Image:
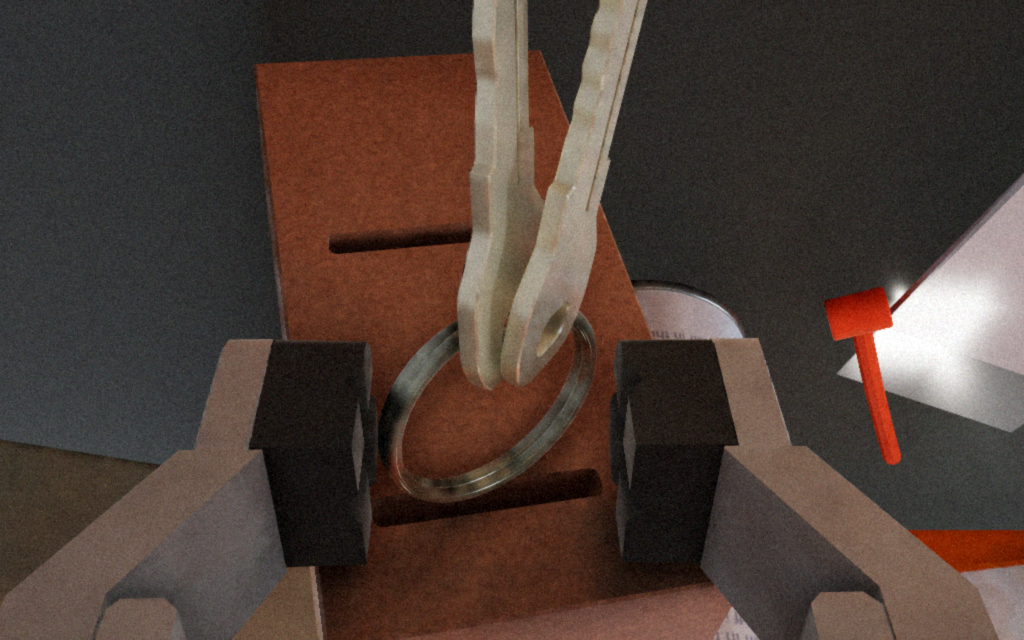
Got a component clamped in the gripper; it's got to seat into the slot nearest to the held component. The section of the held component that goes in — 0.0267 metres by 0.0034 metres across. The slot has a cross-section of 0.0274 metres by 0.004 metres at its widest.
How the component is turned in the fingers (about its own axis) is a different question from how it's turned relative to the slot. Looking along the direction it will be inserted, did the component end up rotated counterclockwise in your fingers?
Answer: Yes
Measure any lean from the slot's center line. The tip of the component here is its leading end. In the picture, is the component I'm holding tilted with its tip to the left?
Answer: No
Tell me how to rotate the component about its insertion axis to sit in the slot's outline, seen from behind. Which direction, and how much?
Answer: Clockwise, 21 degrees
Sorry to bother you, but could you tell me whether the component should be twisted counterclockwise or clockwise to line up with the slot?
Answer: Clockwise
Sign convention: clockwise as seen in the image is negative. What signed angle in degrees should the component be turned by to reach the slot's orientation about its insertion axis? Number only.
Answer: -21
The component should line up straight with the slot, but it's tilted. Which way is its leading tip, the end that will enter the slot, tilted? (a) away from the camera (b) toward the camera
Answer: b
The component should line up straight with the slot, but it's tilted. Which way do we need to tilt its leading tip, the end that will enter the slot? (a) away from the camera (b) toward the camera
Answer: a
